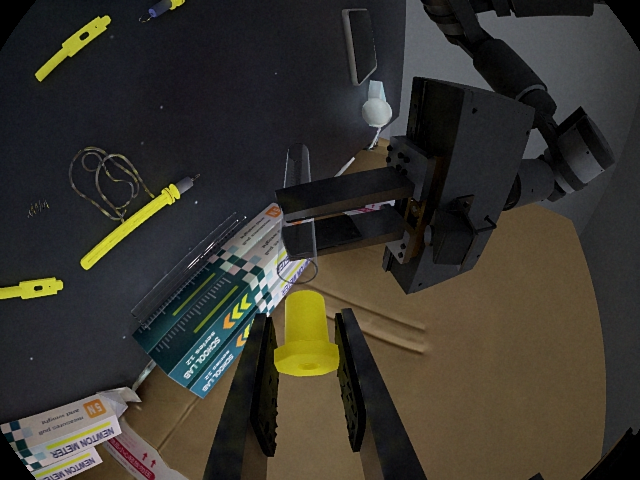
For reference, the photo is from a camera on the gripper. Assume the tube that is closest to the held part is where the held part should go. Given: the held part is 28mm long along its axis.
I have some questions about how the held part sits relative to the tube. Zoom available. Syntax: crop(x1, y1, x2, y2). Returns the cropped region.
crop(220, 210, 410, 400)
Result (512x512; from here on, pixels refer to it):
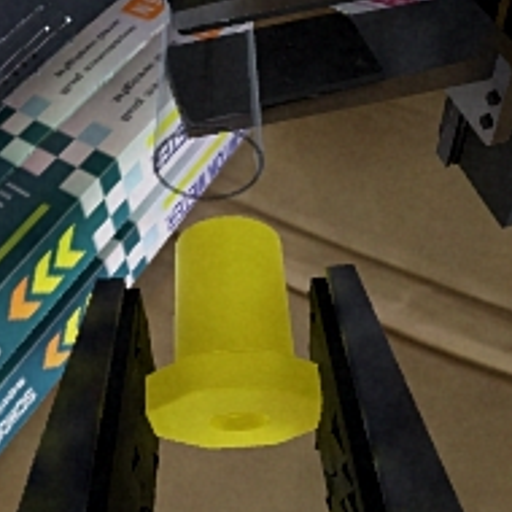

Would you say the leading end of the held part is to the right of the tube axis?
yes

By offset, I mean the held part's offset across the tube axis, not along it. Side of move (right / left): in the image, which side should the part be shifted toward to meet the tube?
Left

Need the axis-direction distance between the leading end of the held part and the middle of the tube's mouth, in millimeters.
16.4

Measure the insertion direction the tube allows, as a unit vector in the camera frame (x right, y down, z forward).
[-0.07, -0.66, 0.75]

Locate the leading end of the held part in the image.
(228, 245)

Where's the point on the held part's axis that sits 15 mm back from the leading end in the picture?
(233, 333)

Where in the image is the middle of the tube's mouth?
(208, 166)

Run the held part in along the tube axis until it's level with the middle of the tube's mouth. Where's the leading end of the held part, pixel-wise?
(225, 166)

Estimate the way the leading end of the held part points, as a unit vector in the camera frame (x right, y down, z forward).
[-0.08, -0.68, 0.73]

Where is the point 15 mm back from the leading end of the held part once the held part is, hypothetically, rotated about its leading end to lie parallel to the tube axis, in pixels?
(231, 331)

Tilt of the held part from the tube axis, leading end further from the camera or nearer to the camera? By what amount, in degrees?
1 degree nearer

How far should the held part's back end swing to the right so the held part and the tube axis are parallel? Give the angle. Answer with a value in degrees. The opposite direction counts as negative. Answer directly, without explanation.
-1
